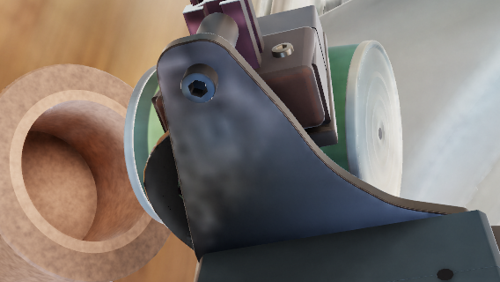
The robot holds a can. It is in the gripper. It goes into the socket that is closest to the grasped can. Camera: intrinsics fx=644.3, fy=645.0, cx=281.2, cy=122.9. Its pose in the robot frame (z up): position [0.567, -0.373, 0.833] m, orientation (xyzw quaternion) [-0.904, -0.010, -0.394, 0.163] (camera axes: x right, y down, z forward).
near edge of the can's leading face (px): (126, 172)

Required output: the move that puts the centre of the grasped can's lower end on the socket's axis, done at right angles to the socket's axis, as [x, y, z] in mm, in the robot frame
[-0.5, 2.9, 0.0]
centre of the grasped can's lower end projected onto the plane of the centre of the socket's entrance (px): (93, 178)

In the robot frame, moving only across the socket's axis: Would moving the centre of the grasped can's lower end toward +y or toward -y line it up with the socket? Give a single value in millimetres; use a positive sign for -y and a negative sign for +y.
-2.9
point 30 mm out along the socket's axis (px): (148, 142)

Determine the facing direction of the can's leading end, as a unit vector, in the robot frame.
[-0.35, 0.17, -0.92]

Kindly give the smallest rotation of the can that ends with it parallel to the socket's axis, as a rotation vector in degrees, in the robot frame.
[-10, -21, 0]
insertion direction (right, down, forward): [-0.72, 0.29, 0.64]

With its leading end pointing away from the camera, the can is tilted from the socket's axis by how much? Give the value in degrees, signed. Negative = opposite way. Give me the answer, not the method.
-14.5

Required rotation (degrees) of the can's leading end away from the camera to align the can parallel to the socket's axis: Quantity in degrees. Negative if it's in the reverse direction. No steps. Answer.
+14.5
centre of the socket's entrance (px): (91, 168)
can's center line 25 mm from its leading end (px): (256, 139)
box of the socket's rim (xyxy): [21, 100, 152, 241]
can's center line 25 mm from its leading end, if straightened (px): (234, 115)
